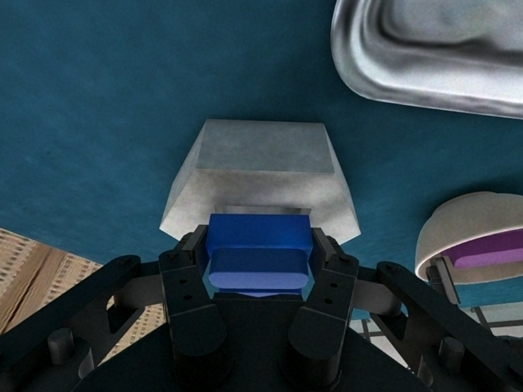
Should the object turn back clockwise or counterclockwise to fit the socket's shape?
clockwise
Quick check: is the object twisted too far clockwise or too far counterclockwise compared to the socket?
counterclockwise
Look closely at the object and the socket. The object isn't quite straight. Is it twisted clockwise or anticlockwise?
anticlockwise
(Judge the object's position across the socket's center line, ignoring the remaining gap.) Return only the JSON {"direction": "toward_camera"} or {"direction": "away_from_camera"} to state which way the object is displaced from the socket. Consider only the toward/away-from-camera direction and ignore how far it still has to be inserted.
{"direction": "toward_camera"}
